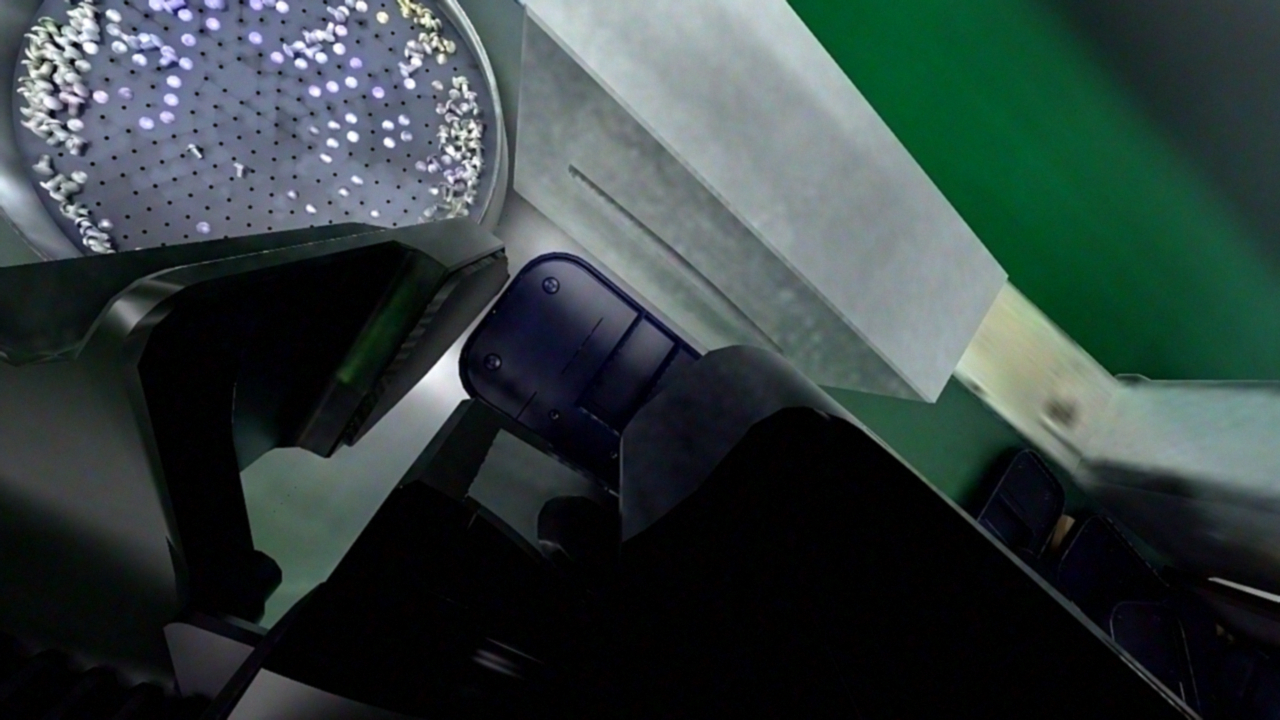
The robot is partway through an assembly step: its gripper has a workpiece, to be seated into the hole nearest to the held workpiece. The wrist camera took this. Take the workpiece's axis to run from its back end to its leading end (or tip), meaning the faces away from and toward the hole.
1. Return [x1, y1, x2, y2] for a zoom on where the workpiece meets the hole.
[350, 50, 860, 560]
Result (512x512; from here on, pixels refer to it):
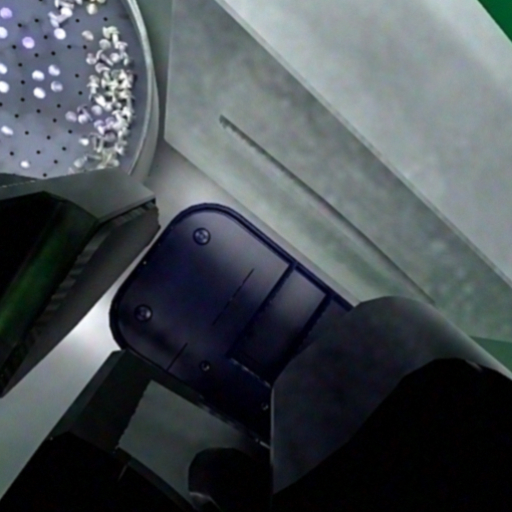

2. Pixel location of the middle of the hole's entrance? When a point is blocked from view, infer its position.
(340, 222)

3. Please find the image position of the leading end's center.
(314, 274)

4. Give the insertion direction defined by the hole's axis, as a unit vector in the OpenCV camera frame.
[0.57, -0.81, 0.13]

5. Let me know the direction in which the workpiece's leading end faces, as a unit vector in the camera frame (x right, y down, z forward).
[0.56, -0.81, 0.14]

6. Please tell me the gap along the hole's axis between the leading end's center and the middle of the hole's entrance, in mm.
12.6

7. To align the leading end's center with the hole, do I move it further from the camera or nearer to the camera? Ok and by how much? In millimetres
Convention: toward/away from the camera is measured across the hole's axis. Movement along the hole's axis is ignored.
6.6 mm nearer

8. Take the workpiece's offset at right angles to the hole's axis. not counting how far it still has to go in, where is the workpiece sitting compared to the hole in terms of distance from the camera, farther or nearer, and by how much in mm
farther, 6.6 mm

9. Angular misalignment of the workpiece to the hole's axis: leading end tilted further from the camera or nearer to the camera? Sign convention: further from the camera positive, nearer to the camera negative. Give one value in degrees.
1

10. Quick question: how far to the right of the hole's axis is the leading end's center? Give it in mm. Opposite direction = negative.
2.1

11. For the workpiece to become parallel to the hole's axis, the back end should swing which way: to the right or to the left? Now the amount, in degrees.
0°
